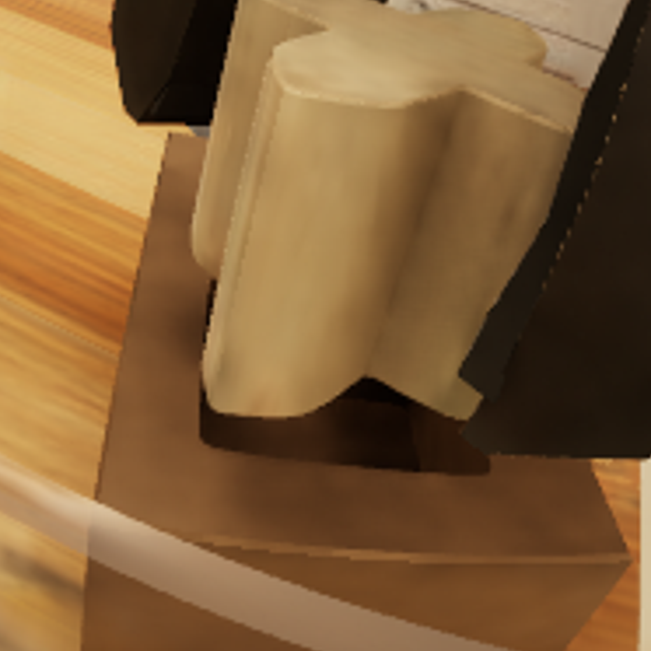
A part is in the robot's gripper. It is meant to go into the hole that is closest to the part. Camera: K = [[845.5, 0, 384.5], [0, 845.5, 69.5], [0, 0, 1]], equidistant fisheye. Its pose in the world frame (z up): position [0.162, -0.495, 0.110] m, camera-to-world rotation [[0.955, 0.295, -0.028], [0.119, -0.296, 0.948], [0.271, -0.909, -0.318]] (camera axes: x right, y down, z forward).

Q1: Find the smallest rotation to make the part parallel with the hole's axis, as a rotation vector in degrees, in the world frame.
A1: [0, 0, 0]

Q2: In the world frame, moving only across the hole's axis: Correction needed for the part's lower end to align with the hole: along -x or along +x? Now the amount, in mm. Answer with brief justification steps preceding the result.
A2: Move right ≈ 0.7 mm, along [1.00, -0.03, 0.00]
Move to the far side ≈ 6.4 mm, along [0.03, 1.00, 0.00]
x: 0.7 × 1.0 + 6.4 × 0.03 = 0.9 mm
=> +x, 0.9 mm

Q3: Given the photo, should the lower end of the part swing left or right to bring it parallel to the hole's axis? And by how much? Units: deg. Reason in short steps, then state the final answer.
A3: Lower end at (347, 319)
20 mm back along its center line: (415, 101)
If it were straight, that would be at (417, 101)
The difference has a component of 2.0 px left
At about 13.89 px/mm, that's 2.0 / 13.89 = 0.1 mm
Its back end leans asin(0.1 / 20) = 0° that way
=> 0 degrees

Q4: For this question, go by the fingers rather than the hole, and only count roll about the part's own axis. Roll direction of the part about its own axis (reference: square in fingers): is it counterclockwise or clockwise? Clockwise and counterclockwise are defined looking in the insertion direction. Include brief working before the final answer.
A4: Across its lower end, its midline runs from (195, 306) to (484, 326)
Square in the fingers, that would run from (223, 362) to (445, 282)
So it's rolled about 31° clockwise
=> clockwise

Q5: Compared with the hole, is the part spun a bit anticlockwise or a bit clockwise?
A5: anticlockwise

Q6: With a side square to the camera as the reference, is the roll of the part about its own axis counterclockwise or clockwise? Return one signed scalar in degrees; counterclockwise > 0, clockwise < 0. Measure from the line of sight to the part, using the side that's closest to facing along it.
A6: +22

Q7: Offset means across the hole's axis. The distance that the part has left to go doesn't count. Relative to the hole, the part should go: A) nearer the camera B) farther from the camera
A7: B

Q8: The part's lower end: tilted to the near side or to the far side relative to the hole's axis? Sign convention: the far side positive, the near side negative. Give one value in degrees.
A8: 0

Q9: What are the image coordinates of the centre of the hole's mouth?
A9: (339, 370)

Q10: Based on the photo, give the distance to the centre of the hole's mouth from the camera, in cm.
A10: 8.2 cm

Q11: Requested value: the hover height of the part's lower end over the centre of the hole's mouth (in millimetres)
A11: 10.6 mm

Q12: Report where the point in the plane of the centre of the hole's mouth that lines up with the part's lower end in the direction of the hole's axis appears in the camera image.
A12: (318, 410)

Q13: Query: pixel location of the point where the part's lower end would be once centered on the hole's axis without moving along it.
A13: (368, 282)

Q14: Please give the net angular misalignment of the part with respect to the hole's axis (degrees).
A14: 1 degree
